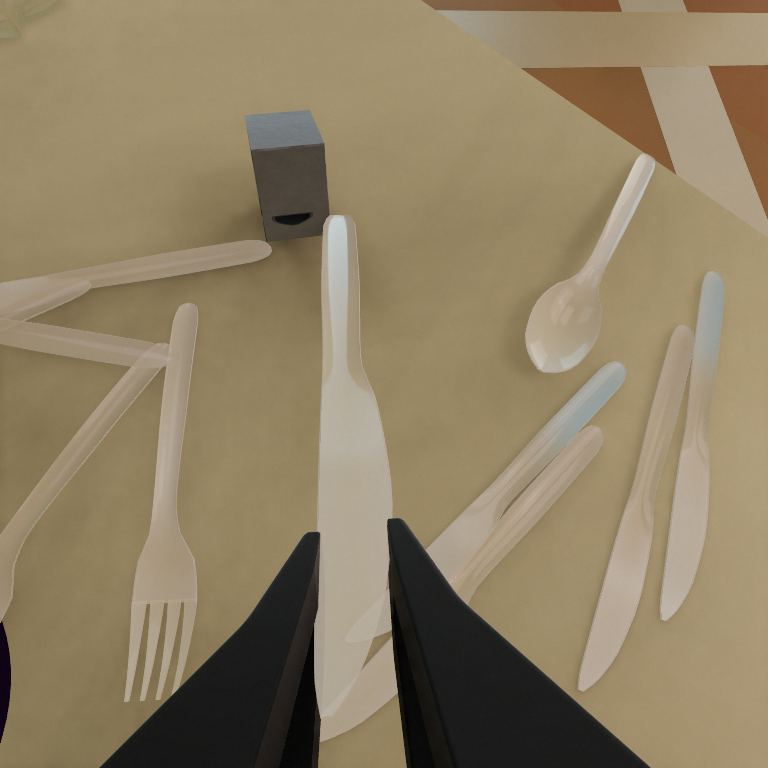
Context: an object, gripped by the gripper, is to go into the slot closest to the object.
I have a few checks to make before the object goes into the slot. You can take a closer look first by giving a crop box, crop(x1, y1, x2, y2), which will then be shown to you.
crop(230, 140, 440, 350)
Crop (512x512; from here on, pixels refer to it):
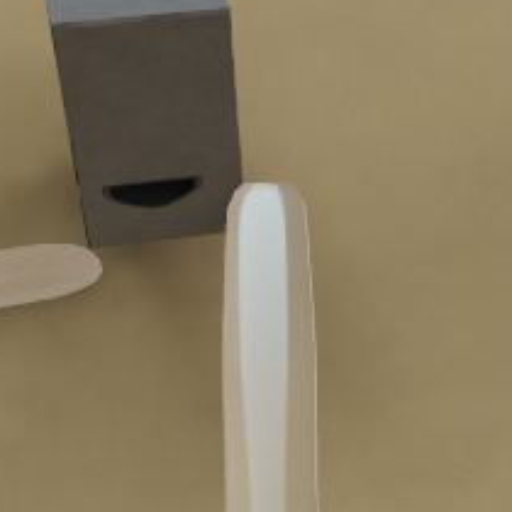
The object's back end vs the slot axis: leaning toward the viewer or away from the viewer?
toward
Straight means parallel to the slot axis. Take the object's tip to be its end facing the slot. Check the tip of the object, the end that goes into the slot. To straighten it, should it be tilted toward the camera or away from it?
Toward the camera
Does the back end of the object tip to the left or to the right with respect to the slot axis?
left
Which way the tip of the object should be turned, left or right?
It should be turned to the left.
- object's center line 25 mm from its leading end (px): (269, 266)
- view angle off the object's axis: 27°
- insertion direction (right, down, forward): [-0.24, -0.67, 0.70]
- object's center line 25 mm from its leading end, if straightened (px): (298, 264)
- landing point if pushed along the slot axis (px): (264, 180)
